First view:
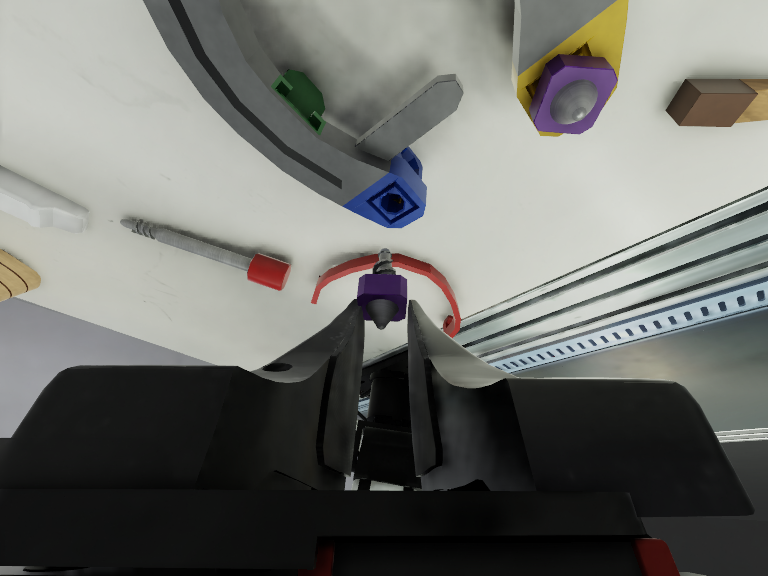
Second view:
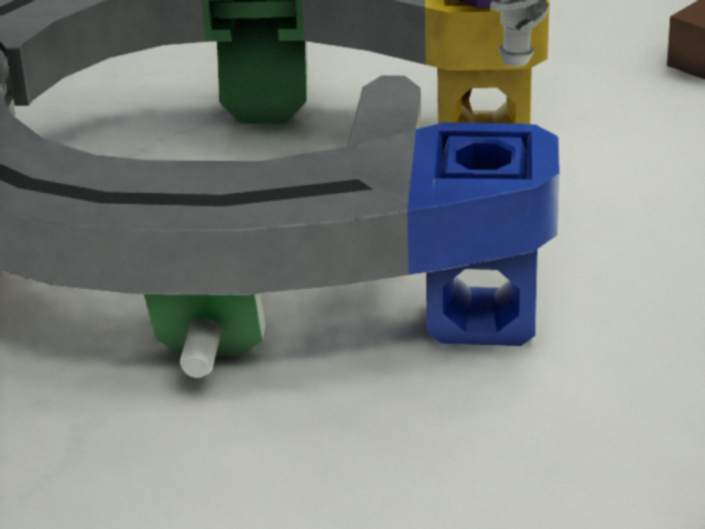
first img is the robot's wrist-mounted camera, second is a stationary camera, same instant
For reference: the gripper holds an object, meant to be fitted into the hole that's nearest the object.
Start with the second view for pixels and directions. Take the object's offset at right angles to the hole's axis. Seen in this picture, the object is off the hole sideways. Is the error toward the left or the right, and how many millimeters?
Toward the right, 6 mm
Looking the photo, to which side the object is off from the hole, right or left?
Right
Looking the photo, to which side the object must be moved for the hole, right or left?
Left
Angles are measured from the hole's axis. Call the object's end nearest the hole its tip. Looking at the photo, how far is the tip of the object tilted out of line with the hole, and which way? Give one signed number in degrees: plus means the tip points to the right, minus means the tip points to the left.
-3°
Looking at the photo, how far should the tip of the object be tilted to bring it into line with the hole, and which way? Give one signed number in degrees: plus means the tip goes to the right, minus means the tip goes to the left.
3°
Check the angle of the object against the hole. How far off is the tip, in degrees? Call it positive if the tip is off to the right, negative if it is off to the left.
-3°
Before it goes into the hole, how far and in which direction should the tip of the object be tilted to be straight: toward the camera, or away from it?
3° away from the camera
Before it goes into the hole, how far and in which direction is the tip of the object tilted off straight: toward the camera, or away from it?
3° toward the camera
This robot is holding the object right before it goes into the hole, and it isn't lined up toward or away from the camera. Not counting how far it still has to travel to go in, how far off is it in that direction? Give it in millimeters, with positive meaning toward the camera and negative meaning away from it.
+7 mm
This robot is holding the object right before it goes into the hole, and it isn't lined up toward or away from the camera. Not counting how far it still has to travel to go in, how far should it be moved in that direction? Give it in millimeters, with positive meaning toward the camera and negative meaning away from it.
-7 mm
